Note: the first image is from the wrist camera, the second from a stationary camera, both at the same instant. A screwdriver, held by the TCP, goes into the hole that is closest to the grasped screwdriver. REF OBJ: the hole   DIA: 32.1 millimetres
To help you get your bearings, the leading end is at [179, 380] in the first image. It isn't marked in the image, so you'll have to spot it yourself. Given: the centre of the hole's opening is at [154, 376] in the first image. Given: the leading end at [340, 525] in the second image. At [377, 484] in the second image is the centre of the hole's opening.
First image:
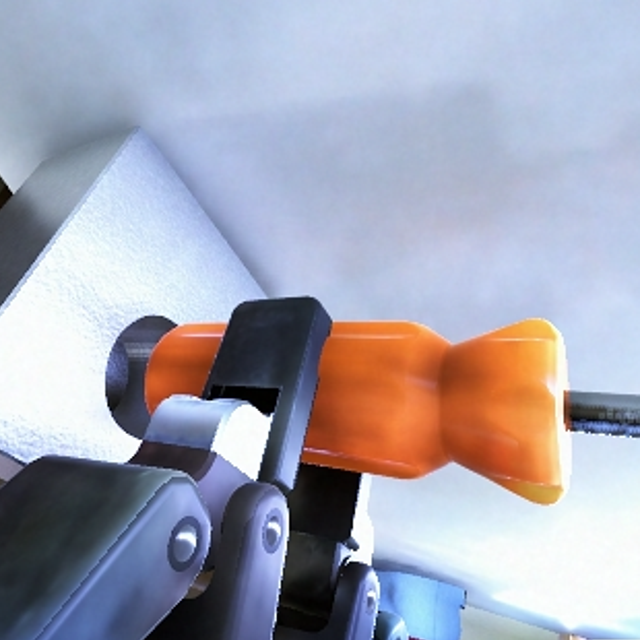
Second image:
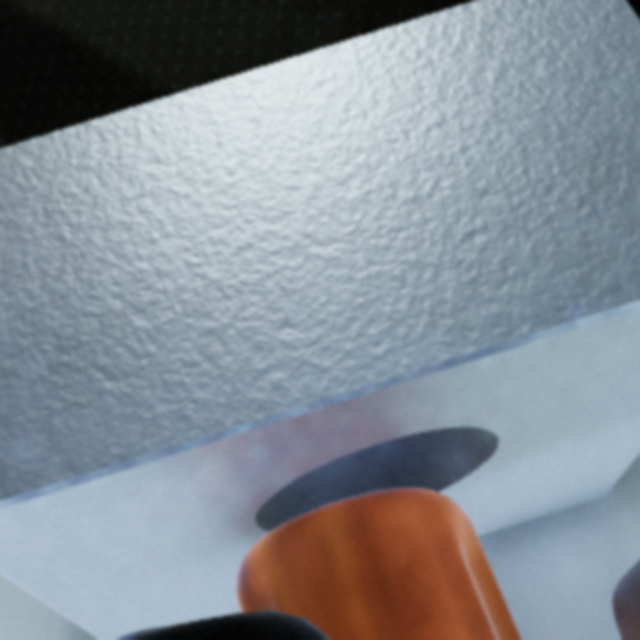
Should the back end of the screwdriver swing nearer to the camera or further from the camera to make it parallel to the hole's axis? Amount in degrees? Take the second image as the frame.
Further, 1 degree
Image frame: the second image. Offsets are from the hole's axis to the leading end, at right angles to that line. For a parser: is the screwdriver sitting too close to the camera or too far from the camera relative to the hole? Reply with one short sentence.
It is too far from the camera.
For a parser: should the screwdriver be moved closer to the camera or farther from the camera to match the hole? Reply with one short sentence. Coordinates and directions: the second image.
It should be moved closer to the camera.
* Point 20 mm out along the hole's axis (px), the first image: [214, 379]
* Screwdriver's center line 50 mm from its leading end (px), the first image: [354, 394]
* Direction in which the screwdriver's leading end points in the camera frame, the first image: [-0.81, 0.05, 0.58]
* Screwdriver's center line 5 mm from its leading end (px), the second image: [354, 564]
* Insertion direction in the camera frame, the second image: [-0.26, -0.82, 0.51]
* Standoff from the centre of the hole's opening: 2.9 mm
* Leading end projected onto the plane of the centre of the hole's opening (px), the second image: [333, 503]
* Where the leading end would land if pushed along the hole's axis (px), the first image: [171, 379]
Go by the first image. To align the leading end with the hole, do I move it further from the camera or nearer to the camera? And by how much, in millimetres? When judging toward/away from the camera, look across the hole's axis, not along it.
Nearer, 6.4 mm
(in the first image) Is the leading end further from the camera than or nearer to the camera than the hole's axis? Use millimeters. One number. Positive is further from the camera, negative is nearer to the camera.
6.4
